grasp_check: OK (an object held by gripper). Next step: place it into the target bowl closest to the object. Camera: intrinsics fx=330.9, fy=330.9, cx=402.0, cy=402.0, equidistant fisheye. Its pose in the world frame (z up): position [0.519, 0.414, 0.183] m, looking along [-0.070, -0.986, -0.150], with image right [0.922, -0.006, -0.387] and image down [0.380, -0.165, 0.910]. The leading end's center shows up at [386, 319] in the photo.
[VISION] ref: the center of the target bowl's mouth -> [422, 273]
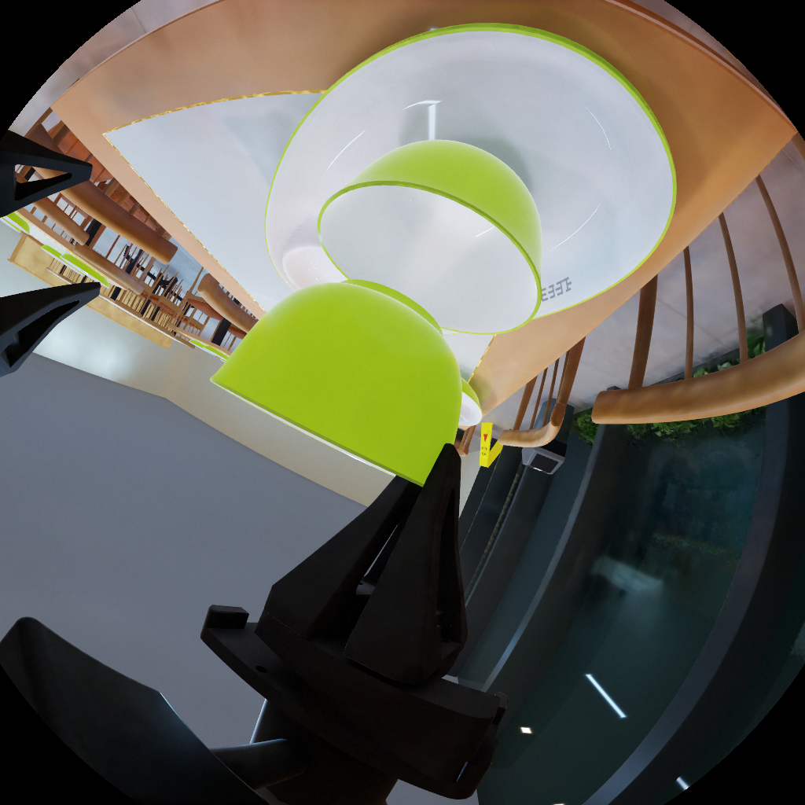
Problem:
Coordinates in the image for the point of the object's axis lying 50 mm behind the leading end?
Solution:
[339, 410]

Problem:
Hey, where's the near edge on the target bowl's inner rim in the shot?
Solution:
[460, 204]

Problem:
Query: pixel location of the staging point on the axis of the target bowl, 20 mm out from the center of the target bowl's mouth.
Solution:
[406, 307]

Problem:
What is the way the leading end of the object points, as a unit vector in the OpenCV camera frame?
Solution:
[0.41, -0.88, 0.22]

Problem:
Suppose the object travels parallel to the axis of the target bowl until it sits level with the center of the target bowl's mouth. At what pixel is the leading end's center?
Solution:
[405, 280]

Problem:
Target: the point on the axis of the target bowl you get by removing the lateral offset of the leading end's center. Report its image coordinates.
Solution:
[403, 315]

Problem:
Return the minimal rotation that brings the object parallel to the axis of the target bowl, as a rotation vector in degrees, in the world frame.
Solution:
[4, 2, 0]

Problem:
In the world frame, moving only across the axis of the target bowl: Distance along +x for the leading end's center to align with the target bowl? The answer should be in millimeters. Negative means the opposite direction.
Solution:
8.9

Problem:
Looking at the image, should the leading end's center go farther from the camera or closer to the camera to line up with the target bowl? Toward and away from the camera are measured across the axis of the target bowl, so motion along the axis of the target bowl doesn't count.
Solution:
Closer

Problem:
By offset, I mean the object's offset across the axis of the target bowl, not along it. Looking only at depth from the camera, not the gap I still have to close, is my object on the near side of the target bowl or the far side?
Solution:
It's on the far side.

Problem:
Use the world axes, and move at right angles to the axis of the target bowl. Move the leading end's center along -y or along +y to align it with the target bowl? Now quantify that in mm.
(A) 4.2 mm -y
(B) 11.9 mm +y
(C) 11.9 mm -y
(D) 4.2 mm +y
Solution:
B

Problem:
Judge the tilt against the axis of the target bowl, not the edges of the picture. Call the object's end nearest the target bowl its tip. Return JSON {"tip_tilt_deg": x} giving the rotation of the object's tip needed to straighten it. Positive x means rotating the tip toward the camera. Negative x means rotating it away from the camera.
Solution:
{"tip_tilt_deg": 4}

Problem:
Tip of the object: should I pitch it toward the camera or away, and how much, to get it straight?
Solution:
Toward, 4°

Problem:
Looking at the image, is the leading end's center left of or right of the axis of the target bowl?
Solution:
Left

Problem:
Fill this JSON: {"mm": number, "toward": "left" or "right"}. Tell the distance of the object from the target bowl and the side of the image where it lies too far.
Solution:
{"mm": 6.3, "toward": "left"}

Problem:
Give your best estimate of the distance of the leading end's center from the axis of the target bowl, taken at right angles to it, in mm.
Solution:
14.9 mm
